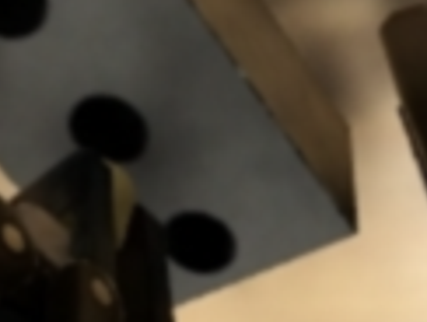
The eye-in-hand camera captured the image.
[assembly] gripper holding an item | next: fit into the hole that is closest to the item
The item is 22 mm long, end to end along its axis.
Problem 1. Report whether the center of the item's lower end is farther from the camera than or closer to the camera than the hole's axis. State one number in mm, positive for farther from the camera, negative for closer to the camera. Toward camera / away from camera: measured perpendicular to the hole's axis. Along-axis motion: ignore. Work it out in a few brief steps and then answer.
Leading end at (102, 182), hole at (108, 130)
Gap along the axis ≈ 6.2 mm
Pushed straight in, it lands at (106, 161)
Its miss has a component of 31.1 px farther from the camera
Scale that way ≈ 4.36 px/mm
Offset = 31.1 / 4.36 = 7.1 mm
Answer: 7.1
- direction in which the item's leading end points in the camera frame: [0.27, -0.65, 0.71]
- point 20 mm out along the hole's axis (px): (94, 199)
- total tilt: 9°
